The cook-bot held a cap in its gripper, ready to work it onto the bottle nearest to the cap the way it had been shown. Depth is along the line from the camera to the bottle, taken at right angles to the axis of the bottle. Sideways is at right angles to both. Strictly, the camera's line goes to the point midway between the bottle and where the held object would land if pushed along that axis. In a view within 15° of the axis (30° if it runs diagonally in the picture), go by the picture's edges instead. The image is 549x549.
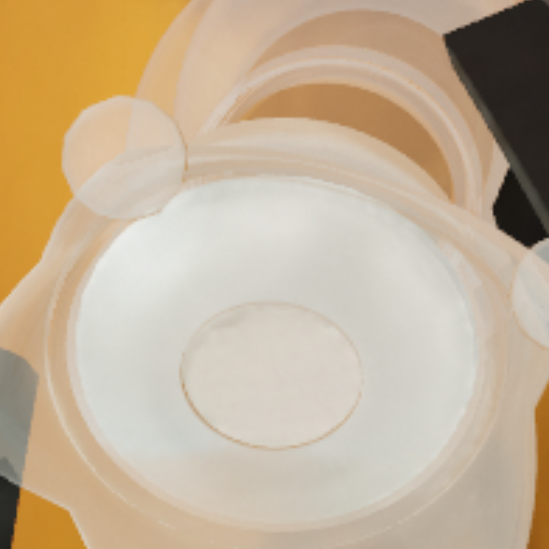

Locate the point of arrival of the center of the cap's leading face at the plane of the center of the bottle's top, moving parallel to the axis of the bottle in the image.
(310, 254)
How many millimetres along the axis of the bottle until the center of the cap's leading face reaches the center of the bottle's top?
19 mm
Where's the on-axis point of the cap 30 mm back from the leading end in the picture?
(249, 494)
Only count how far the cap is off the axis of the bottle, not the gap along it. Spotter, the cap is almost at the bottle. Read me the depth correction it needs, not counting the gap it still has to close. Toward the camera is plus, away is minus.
+5 mm
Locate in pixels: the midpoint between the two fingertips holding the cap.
(211, 225)
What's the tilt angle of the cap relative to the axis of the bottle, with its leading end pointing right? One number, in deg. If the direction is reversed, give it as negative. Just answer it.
-8
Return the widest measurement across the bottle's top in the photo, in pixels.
300 px
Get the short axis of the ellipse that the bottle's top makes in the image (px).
290 px
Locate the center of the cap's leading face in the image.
(283, 306)
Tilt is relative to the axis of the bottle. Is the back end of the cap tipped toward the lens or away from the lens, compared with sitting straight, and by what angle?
Away from the lens, 2°
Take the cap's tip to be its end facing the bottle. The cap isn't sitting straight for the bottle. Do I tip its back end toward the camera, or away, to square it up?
Toward
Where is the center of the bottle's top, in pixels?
(320, 218)
